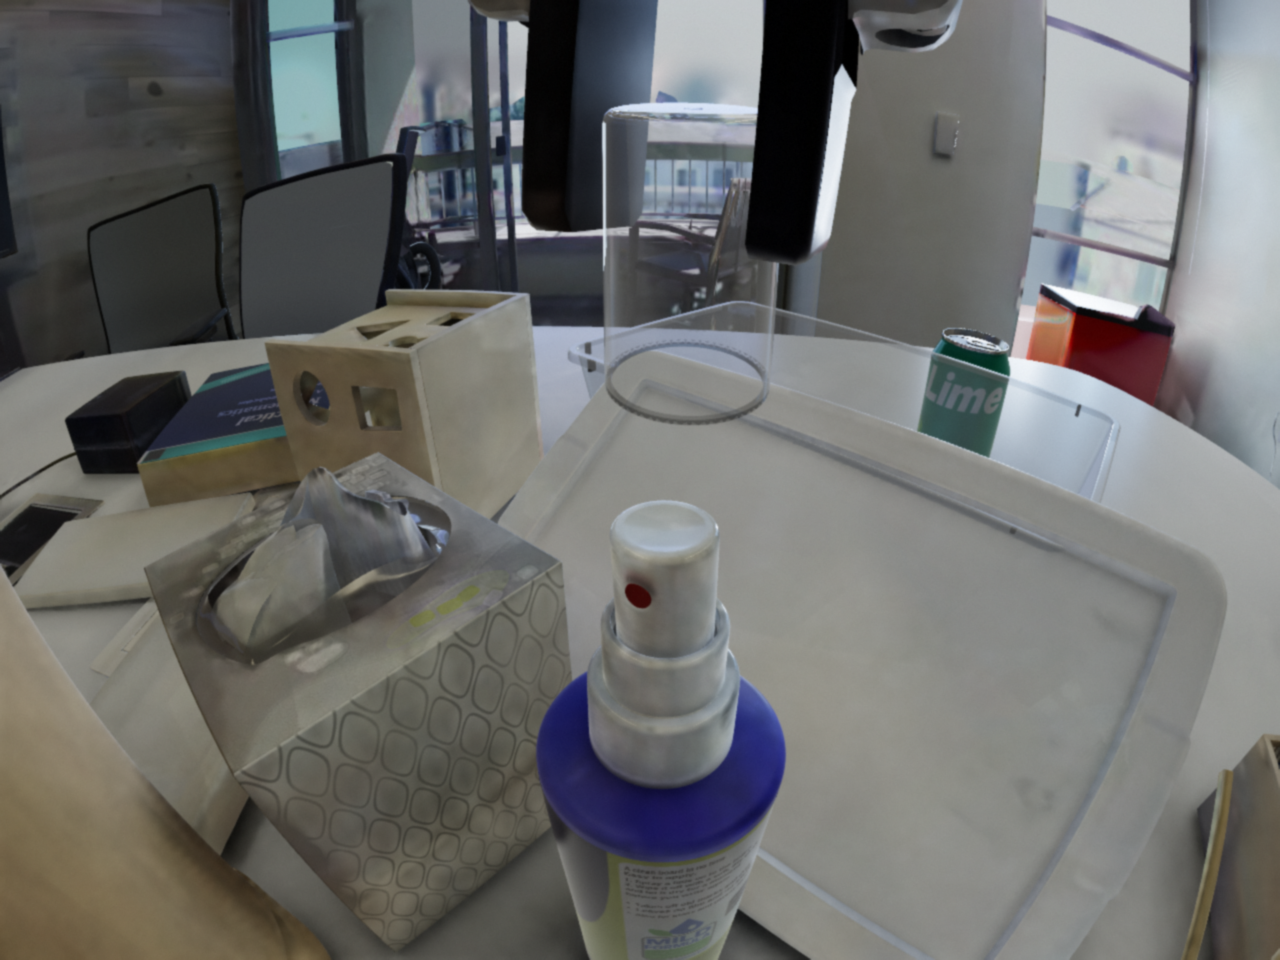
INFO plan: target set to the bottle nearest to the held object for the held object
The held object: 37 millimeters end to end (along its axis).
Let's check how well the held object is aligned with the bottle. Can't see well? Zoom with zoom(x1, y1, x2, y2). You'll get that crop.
zoom(360, 0, 1150, 790)
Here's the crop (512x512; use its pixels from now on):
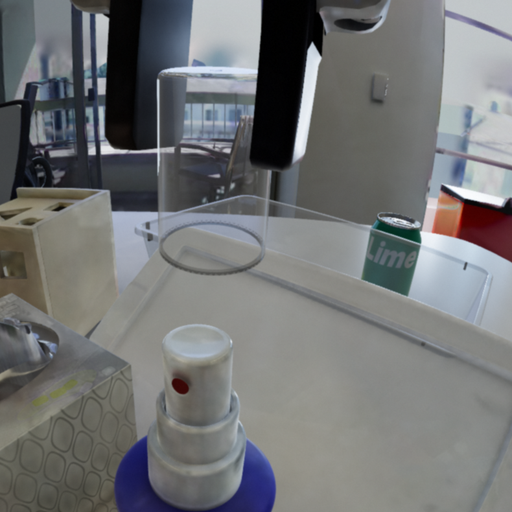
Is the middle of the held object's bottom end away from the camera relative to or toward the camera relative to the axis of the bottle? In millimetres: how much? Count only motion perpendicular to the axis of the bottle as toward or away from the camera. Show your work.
Leading end at (212, 246), bottle at (197, 341)
Gap along the axis ≈ 19.8 mm
Pushed straight on, it lands at (209, 324)
Its miss has a component of 17.4 px away from the camera
Scale that way ≈ 2.39 px/mm
Offset = 17.4 / 2.39 = 7.3 mm
Final answer: Away, 7.3 mm
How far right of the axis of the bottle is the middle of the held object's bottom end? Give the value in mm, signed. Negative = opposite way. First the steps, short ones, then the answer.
Leading end at (212, 246), bottle at (197, 341)
Gap along the axis ≈ 19.8 mm
Pushed straight on, it lands at (209, 324)
Its miss has a component of 11.8 px right
Scale that way ≈ 4.32 px/mm
Offset = 11.8 / 4.32 = 2.7 mm
Final answer: 2.7
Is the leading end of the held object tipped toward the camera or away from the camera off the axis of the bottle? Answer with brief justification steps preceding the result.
If it were straight, the held object would be seen about 69° from end-on
It's seen about 61° from end-on
Its tail end leans 69 - 61 = 8° toward the camera, so its leading end points away from the camera
Final answer: Away
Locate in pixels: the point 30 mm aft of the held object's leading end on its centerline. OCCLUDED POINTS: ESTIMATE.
(215, 106)
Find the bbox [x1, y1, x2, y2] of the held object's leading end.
[158, 223, 265, 275]
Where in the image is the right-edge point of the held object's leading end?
(265, 248)
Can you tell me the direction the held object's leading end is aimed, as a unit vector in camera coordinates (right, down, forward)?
[0.01, 0.78, 0.62]
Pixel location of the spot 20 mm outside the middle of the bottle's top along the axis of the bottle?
(198, 258)
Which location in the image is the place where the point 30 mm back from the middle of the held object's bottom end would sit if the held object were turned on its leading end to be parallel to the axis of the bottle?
(214, 104)
